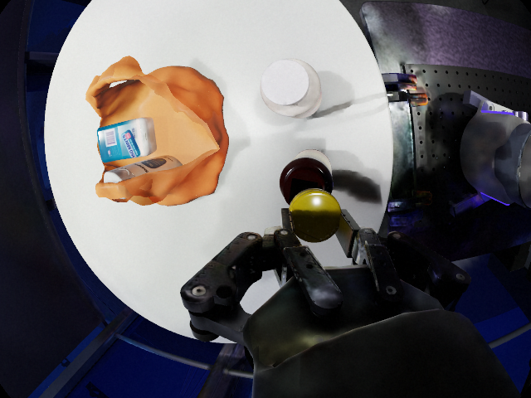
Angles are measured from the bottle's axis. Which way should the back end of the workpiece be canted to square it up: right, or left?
It should be canted left.

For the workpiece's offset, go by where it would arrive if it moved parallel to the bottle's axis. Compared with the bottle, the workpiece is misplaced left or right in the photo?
Right

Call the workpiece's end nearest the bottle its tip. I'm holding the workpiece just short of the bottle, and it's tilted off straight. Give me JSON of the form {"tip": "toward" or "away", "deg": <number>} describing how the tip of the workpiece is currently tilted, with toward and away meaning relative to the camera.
{"tip": "away", "deg": 11}

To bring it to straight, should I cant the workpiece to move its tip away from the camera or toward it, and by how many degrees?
Tip toward the camera, 11°

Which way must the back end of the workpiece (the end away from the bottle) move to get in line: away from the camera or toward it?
Away from the camera

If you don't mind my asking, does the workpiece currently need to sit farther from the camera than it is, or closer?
closer

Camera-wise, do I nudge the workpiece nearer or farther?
nearer

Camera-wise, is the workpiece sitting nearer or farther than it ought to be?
farther
